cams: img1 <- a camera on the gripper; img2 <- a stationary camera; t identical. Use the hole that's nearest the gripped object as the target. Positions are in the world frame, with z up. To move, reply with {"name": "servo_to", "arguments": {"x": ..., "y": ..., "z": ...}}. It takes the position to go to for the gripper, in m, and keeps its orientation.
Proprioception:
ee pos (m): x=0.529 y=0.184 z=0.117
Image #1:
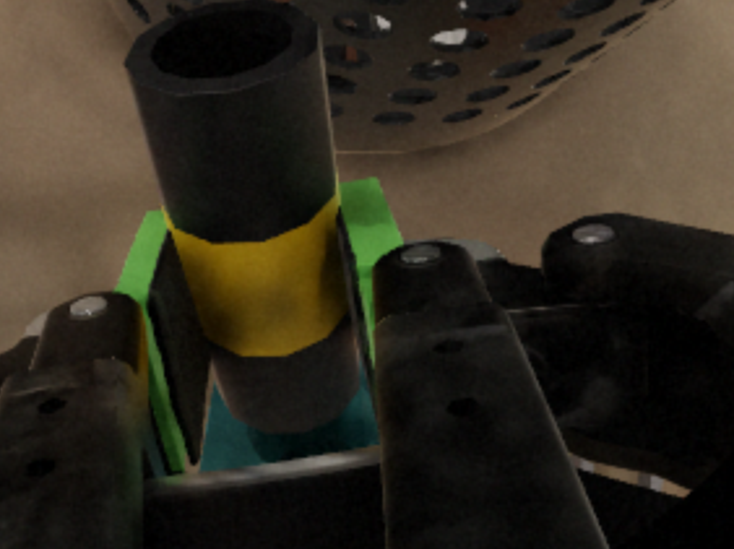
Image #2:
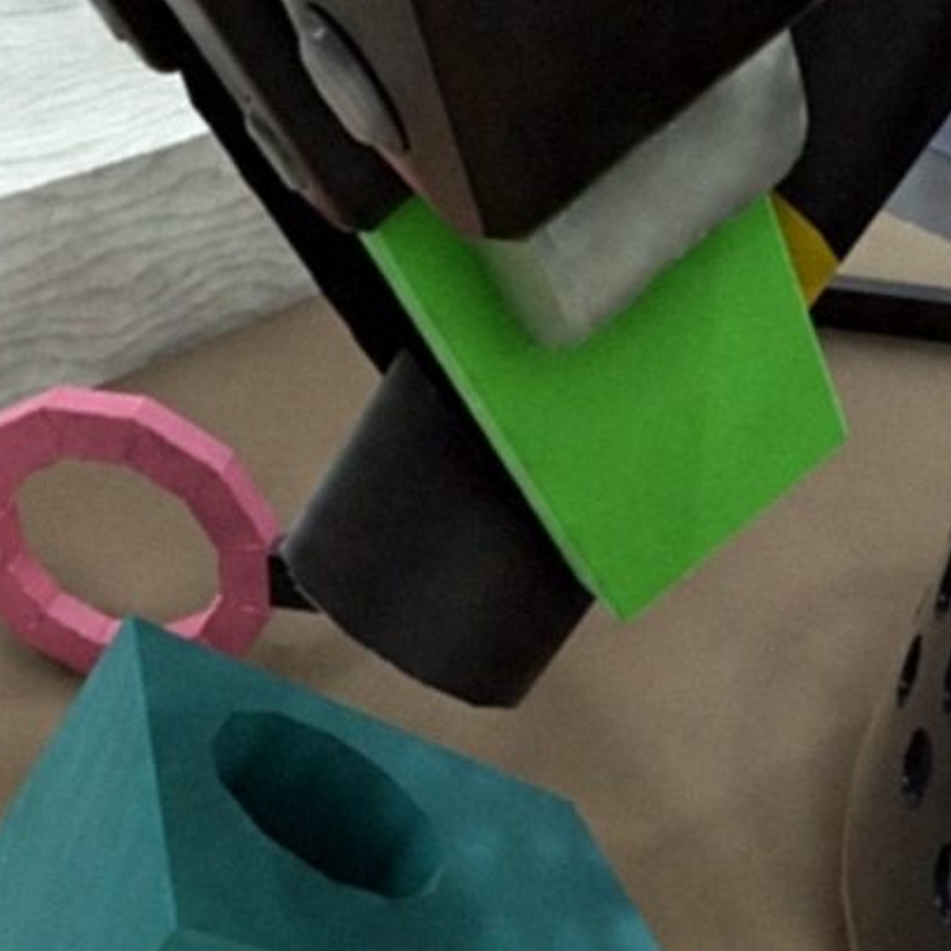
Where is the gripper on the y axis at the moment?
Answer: 0.184
